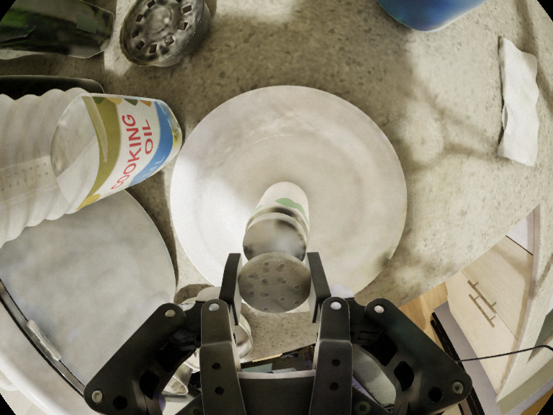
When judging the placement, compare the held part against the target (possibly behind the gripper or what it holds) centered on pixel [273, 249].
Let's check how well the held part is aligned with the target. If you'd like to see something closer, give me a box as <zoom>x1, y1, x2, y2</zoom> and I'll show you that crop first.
<zoom>200, 180, 350, 330</zoom>
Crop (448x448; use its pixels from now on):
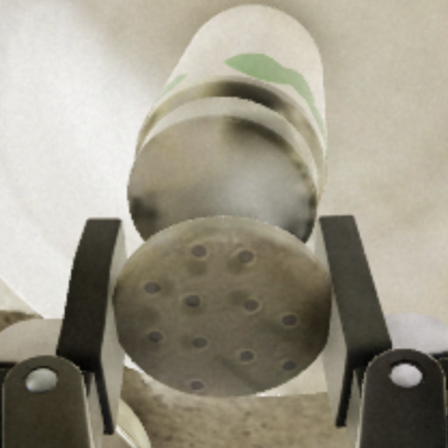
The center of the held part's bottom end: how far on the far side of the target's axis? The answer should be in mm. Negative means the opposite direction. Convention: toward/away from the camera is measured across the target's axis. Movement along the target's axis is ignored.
3.8
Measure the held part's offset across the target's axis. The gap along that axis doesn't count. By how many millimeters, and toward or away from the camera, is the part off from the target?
3.8 mm away from the camera.
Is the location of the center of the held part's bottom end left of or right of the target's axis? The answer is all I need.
Right
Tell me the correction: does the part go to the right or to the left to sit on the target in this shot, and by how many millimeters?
To the left, 4.7 millimeters
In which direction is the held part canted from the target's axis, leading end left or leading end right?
Left
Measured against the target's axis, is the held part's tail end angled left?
No
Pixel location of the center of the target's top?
(220, 207)
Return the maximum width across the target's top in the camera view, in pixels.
193
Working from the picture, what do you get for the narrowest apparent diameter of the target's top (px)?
166
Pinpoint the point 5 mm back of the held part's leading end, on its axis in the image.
(223, 323)
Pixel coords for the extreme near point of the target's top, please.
(238, 119)
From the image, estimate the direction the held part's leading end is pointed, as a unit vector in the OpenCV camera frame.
[-0.01, -0.34, 0.94]
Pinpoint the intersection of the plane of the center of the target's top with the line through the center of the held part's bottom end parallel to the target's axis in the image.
(238, 226)
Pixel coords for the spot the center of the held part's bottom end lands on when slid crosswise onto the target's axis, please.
(200, 283)
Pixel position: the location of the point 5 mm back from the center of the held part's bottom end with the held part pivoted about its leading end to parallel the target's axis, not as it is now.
(219, 323)
